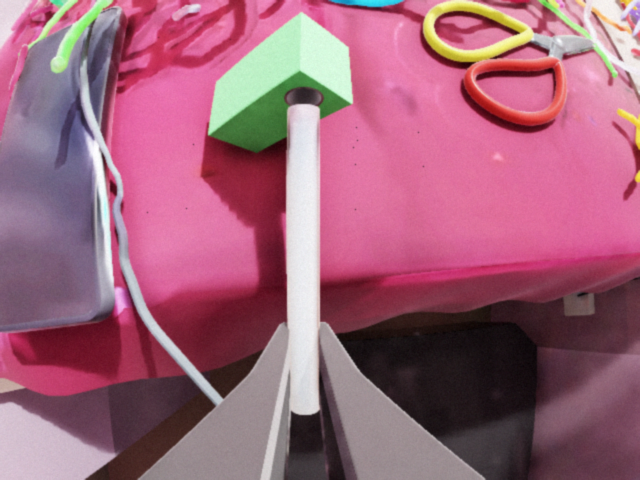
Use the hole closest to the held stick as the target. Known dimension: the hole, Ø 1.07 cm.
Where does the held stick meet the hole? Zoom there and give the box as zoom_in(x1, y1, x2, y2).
zoom_in(220, 30, 390, 200)
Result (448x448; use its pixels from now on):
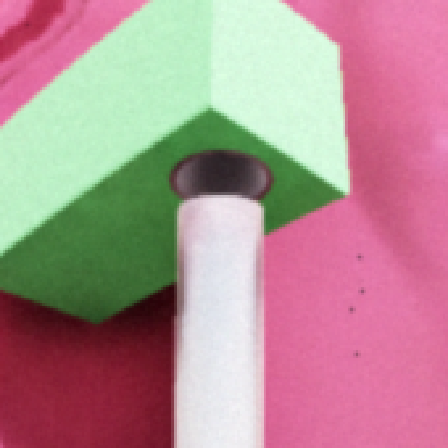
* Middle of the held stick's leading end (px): x=220, y=209
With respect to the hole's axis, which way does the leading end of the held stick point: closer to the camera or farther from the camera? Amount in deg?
Closer, 14.1°
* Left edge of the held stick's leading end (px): x=177, y=209
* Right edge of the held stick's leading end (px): x=262, y=210
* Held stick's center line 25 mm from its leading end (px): x=219, y=416
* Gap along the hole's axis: 3.1 mm
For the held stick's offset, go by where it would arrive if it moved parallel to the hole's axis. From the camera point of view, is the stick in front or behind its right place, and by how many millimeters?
Behind, 1.7 mm
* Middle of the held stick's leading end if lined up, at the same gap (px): x=221, y=201
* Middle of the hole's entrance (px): x=221, y=180
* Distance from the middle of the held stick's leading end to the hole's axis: 1.7 mm
